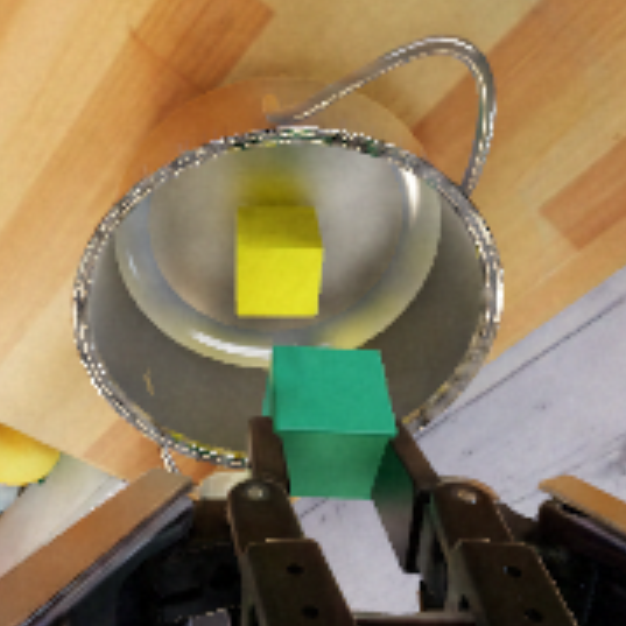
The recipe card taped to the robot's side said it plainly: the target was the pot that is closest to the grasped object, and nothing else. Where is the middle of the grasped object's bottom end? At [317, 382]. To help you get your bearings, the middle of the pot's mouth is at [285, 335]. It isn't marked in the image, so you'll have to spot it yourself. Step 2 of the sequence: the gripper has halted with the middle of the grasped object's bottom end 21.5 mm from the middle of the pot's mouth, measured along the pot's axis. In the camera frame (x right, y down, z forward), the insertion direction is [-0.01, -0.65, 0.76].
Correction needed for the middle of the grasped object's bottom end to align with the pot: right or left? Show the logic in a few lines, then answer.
Leading end at [317, 382], pot at [285, 335]
Gap along the axis ≈ 21.5 mm
Pushed straight in, it lands at [310, 334]
Its miss has a component of 24.9 px right
Scale that way ≈ 3.25 px/mm
Offset = 24.9 / 3.25 = 7.7 mm
Answer: Left

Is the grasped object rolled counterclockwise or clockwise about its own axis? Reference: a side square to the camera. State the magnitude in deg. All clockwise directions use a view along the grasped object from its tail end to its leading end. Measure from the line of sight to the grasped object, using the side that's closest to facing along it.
Clockwise, 13°

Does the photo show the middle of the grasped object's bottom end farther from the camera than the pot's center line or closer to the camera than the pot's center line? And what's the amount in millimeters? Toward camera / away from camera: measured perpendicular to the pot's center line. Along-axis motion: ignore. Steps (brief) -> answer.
Leading end at [317, 382], pot at [285, 335]
Gap along the axis ≈ 21.5 mm
Pushed straight in, it lands at [310, 334]
Its miss has a component of 3.1 px farther from the camera
Scale that way ≈ 2.51 px/mm
Offset = 3.1 / 2.51 = 1.2 mm
Answer: Farther, 1.2 mm

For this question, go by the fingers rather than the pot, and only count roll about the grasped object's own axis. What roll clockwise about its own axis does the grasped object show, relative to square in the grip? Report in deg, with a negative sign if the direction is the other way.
2
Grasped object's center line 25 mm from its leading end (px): [325, 454]
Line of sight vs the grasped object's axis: 48°
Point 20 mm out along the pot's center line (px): [289, 378]
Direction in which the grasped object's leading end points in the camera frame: [0.00, -0.71, 0.71]
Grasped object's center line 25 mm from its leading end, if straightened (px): [327, 449]
